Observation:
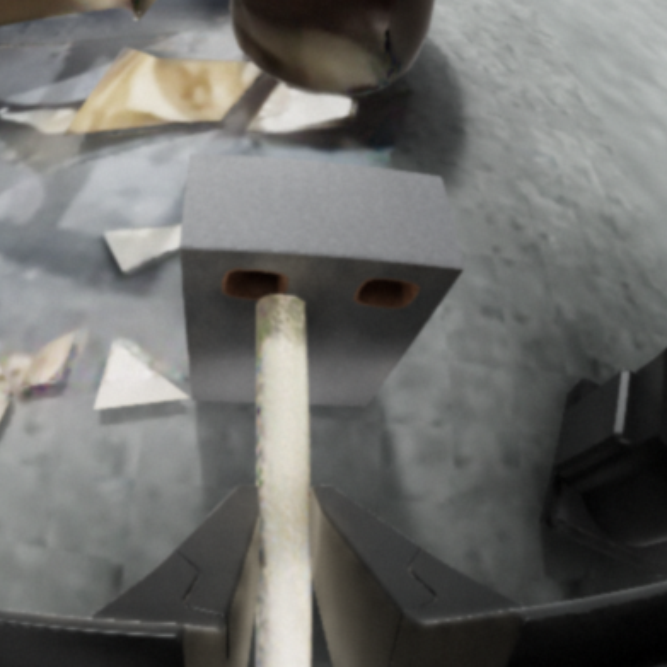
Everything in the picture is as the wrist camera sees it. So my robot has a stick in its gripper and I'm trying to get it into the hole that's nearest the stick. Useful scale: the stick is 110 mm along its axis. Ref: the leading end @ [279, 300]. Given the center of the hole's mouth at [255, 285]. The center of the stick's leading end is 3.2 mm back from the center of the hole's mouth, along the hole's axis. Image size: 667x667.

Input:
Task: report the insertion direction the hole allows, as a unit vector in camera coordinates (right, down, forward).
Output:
[0.01, -0.93, 0.37]
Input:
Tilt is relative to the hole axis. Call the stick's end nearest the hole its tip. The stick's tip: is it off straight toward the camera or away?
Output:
Toward, by 6°.
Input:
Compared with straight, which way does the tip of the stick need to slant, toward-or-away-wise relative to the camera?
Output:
Away from the camera
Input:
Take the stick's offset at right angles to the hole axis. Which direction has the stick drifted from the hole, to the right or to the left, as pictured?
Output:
It has drifted to the right.
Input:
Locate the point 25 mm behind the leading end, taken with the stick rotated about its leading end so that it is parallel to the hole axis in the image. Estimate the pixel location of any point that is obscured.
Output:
[281, 400]
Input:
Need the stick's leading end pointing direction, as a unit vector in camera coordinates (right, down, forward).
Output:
[0.00, -0.96, 0.28]
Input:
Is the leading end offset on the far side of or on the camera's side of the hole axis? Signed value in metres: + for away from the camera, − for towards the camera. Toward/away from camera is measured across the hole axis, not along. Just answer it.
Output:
0.0018
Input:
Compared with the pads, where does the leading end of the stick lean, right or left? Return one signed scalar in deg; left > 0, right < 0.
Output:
0
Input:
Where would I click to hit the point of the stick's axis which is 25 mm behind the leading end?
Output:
[281, 404]
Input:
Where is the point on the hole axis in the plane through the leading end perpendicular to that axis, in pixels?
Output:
[254, 296]
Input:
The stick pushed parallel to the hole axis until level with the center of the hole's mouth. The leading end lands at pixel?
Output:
[279, 289]
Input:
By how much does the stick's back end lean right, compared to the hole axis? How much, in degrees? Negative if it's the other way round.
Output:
0
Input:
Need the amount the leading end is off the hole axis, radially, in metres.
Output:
0.0061
